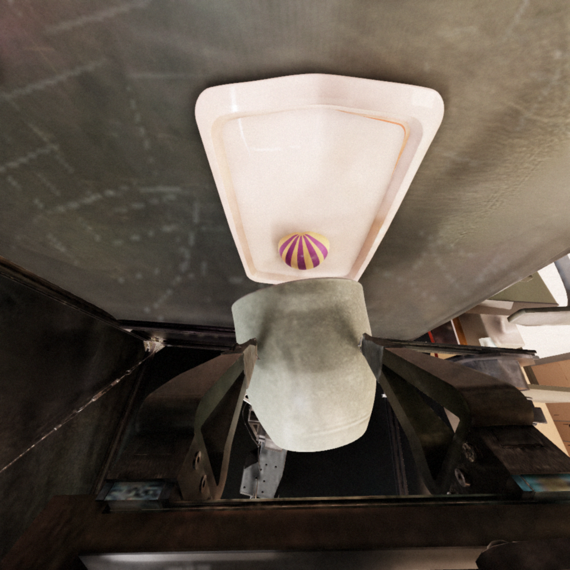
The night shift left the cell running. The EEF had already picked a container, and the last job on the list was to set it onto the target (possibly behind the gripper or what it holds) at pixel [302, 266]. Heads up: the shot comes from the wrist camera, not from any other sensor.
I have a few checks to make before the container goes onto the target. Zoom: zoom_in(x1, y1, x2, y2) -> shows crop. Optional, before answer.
zoom_in(160, 160, 390, 390)
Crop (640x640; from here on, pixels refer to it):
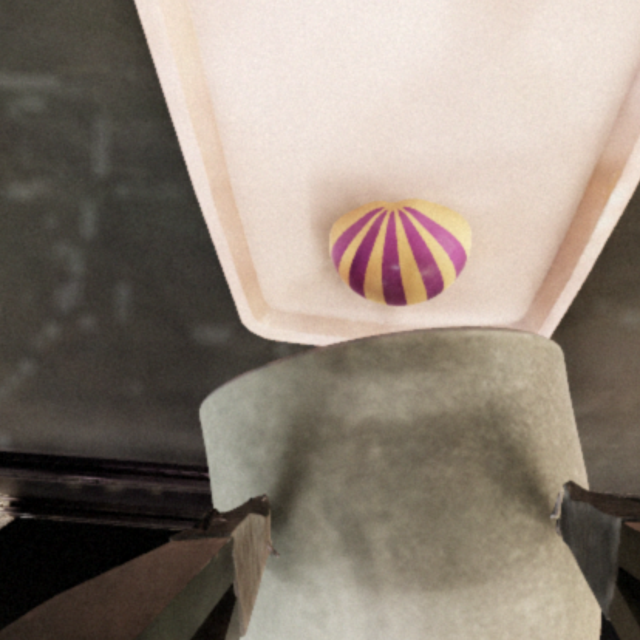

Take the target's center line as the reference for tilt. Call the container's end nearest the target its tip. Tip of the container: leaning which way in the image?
Left

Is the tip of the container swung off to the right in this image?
No.

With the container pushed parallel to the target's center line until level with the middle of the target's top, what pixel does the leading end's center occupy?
(387, 300)

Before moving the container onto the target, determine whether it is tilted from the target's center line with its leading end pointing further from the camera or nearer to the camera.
Nearer

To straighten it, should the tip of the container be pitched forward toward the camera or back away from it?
The tip should be pitched back away from the camera.

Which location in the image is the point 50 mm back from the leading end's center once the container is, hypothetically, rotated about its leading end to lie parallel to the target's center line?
(372, 534)

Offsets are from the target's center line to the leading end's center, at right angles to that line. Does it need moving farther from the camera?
No.

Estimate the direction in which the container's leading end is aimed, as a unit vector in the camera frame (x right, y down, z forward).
[-0.14, -0.94, 0.32]

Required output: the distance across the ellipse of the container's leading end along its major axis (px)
362 px

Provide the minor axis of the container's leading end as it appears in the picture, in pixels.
93 px

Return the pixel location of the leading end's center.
(382, 390)

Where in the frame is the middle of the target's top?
(397, 296)

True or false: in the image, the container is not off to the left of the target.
False

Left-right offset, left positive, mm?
4 mm

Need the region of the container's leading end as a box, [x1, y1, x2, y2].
[201, 322, 560, 431]

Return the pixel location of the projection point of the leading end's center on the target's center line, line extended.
(392, 387)

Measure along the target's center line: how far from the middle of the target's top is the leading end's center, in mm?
39 mm

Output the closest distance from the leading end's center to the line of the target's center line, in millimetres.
5 mm
